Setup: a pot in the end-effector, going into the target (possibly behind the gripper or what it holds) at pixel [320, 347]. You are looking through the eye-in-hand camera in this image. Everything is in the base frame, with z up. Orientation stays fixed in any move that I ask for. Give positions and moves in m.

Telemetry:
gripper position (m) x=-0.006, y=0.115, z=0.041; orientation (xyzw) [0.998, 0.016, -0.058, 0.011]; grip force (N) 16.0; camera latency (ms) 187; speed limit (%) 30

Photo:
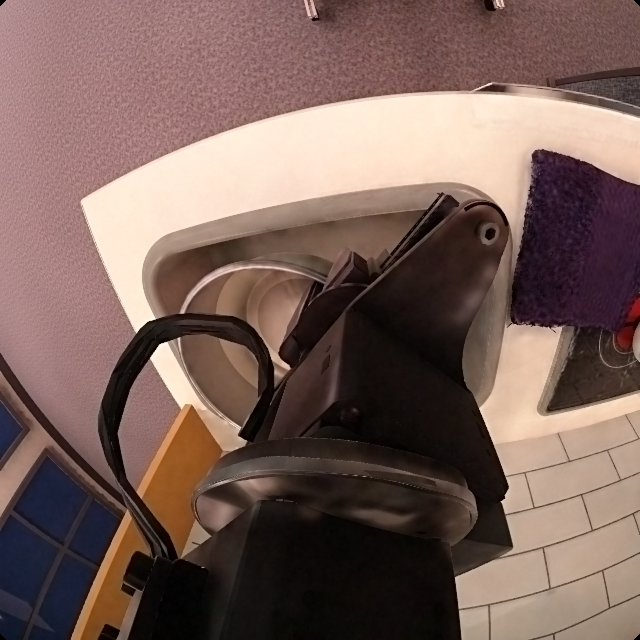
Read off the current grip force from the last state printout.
16.0 N

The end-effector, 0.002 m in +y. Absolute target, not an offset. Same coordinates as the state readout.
x=-0.006, y=0.117, z=0.041
